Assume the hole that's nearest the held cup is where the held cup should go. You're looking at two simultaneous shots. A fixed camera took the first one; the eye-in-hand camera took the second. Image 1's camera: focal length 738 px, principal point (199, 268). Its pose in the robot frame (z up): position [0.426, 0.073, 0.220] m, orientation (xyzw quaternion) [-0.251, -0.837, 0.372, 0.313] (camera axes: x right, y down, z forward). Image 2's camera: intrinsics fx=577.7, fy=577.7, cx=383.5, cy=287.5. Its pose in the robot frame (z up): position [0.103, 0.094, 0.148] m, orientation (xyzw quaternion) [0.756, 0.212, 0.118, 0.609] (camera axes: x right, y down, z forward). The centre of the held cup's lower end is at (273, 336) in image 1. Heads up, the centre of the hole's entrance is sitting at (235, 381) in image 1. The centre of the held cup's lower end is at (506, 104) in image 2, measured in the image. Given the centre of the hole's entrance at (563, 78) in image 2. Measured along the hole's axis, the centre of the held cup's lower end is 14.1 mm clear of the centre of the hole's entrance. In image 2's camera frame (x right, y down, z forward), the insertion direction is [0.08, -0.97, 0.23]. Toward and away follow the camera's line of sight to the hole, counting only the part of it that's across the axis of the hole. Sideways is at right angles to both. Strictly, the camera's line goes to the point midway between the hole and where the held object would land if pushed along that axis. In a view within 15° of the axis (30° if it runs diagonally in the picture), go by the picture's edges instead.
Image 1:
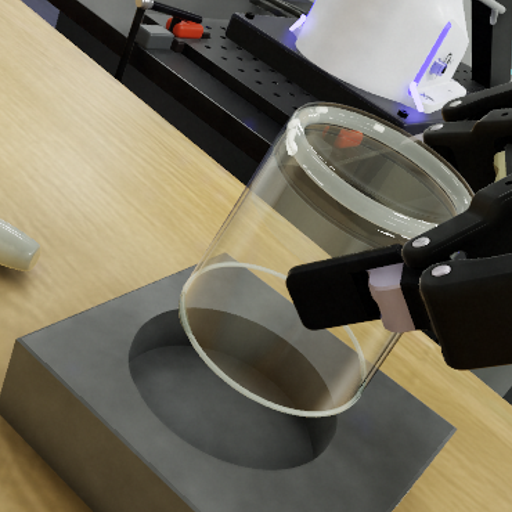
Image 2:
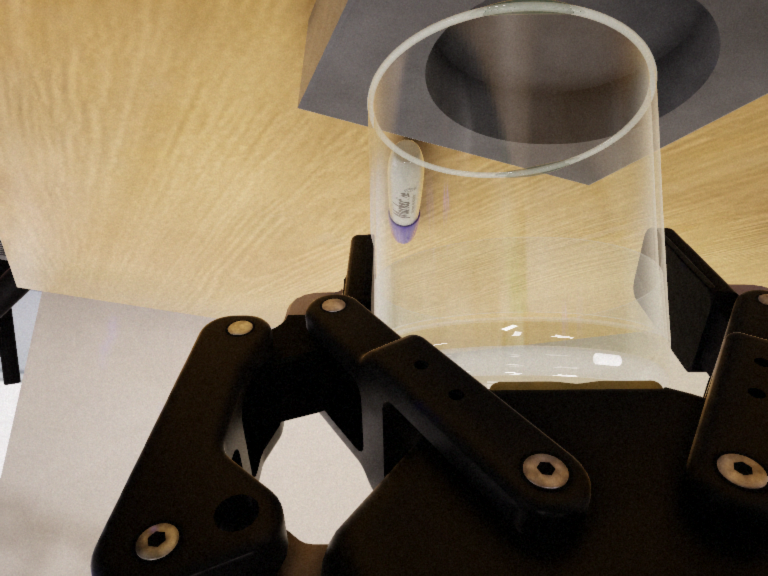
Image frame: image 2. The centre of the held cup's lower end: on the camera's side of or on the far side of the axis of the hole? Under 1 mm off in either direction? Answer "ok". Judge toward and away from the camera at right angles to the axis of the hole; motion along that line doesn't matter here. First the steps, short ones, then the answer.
Image 2: leading end at (506, 104), hole at (563, 78)
Image 1: leading end at (273, 336), hole at (235, 381)
Let g be the gap along the axis, d the offset away from image 2's camera, and s the offset to the right in image 2
s ≈ -16.8 mm
In image 2 it looks 5.7 mm out along the axis: 0.84 g + 0.55 d + 0.03 s = 5.7
In image 1 it looks 5.3 mm across the axis (right is positive): -0.96 d + 0.27 s = 5.3
Solving: g = 14.1 mm, d = -10.2 mm
Answer: camera's side
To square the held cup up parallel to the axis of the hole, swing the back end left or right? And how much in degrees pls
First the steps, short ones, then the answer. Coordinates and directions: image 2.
Leading end at (506, 104)
50 mm back along its center line: (512, 261)
If it were straight, that would be at (501, 265)
The difference has a component of 11.3 px right
At about 3.71 px/mm, that's 11.3 / 3.71 = 3.0 mm
Its back end leans asin(3.0 / 50) = 3° that way, so its leading end points left
Answer: left, 3°
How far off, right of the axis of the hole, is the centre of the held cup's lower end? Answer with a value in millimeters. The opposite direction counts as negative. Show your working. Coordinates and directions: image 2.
Leading end at (506, 104), hole at (563, 78)
Gap along the axis ≈ 14.1 mm
Pushed straight in, it lands at (507, 62)
Its miss has a component of 56.4 px left
Scale that way ≈ 3.36 px/mm
Offset = 56.4 / 3.36 = 16.8 mm
Answer: -16.8
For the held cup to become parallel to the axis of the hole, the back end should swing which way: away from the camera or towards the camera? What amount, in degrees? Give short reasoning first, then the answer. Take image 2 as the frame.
If it were straight, the held cup would be seen about 59° from end-on
It's seen about 55° from end-on
Its back end leans 59 - 55 = 4° towards the camera, so its leading end points away from the camera
Answer: away, 4°
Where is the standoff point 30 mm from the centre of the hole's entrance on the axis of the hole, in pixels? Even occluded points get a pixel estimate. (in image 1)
(264, 324)
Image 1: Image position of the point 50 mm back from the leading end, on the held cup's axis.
(334, 243)
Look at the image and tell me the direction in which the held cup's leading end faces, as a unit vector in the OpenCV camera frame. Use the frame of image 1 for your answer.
[-0.39, 0.73, 0.57]
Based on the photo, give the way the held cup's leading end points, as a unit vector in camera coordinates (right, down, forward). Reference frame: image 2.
[0.03, -0.95, 0.30]
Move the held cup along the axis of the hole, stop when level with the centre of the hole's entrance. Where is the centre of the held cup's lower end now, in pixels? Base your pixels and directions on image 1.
(259, 361)
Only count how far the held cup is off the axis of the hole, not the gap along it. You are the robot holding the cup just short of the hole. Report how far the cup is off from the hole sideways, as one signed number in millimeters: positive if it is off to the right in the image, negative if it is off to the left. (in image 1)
+5.1 mm
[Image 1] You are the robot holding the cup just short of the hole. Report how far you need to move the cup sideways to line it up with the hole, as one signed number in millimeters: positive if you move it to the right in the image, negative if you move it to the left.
-5.1 mm
